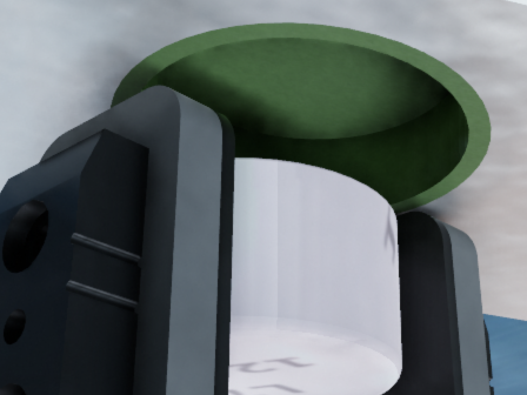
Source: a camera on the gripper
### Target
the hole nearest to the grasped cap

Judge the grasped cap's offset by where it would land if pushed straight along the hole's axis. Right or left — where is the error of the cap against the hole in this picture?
Left
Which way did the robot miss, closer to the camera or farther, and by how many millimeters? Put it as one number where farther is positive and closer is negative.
+8.9 mm
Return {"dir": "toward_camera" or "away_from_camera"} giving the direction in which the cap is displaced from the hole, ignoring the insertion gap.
{"dir": "away_from_camera"}
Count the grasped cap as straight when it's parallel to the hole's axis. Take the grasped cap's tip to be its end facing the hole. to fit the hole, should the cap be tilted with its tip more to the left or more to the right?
right
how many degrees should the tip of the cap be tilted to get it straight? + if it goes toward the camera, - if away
-3°
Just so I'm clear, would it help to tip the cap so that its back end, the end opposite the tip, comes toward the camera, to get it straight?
Yes
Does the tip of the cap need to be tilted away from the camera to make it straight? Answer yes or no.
yes
